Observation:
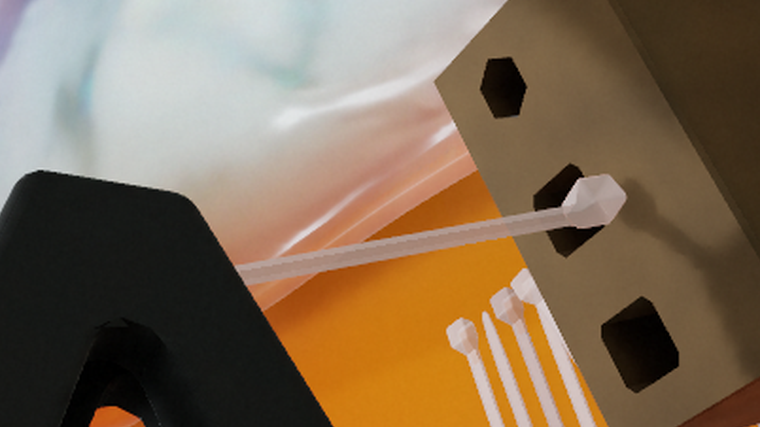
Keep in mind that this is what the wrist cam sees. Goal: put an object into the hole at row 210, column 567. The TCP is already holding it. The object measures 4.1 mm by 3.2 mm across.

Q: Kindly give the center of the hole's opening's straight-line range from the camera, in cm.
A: 15.8 cm
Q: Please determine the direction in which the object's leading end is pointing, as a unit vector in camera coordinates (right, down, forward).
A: [0.90, -0.10, 0.43]
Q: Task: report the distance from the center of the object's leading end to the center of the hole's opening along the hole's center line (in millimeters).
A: 1
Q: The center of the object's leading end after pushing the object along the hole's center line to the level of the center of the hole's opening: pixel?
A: (623, 196)
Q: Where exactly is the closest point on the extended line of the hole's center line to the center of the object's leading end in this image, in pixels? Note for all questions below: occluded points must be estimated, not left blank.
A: (556, 212)
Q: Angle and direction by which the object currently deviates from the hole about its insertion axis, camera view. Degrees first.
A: 14° counterclockwise
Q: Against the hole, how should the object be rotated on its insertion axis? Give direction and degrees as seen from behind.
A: Clockwise 14°
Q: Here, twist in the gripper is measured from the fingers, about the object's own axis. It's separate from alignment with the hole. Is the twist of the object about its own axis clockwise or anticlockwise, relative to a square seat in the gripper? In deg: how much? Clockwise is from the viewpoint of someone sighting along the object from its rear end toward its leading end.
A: 10° anticlockwise
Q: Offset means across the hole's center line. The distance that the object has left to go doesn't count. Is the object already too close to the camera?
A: Yes
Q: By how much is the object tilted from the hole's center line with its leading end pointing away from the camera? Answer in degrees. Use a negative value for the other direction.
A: 0
